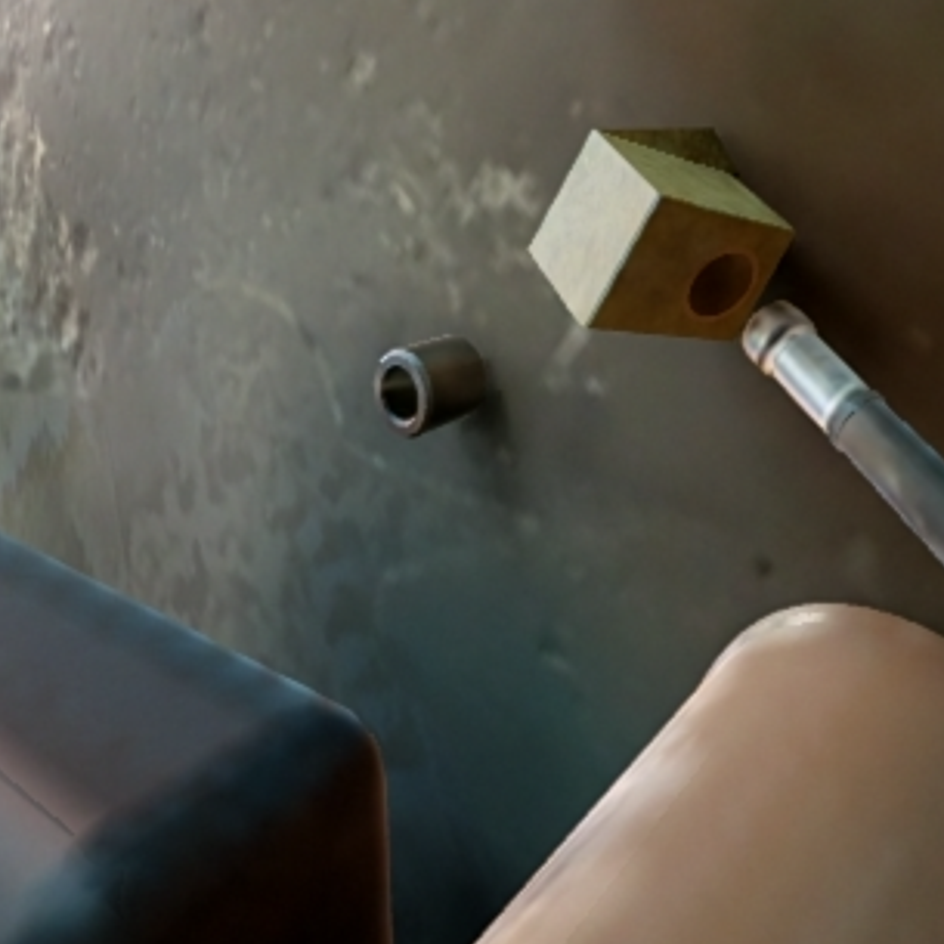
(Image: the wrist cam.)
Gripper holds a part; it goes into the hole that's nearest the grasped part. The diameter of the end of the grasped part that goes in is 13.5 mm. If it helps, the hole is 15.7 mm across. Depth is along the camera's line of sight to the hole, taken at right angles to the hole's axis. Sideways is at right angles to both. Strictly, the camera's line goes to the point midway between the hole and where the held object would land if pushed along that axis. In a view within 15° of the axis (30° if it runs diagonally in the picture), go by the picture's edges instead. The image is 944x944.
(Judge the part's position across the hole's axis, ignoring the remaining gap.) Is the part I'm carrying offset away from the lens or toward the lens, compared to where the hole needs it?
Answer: It's offset away from the lens.
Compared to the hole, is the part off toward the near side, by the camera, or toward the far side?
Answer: Toward the far side, 7.4 mm.
